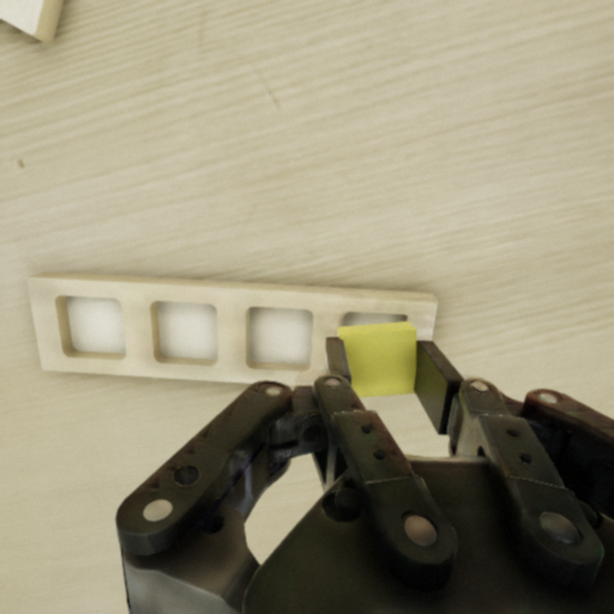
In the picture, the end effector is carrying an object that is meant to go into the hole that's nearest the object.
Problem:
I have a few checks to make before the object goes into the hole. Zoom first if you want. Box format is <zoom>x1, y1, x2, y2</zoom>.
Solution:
<zoom>290, 230, 470, 410</zoom>
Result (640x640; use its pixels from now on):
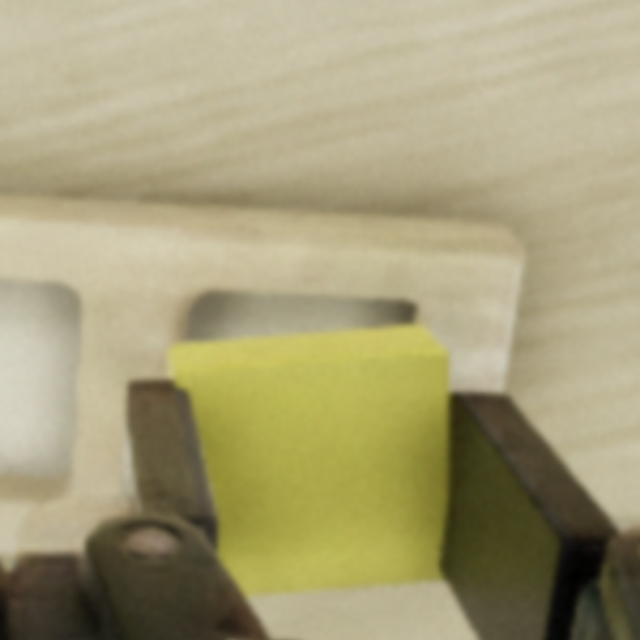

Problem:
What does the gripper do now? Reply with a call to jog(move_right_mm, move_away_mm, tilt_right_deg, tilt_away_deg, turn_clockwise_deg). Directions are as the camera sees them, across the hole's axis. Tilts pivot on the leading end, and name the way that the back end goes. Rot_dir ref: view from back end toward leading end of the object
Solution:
jog(1.3, 9.9, -4, 1, 7)
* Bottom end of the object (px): (299, 444)
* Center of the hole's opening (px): (298, 409)
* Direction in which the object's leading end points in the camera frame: [-0.03, -0.25, 0.97]
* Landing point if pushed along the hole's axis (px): (271, 352)
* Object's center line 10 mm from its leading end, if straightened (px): (309, 480)
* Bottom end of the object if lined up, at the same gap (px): (330, 510)
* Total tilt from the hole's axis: 5°
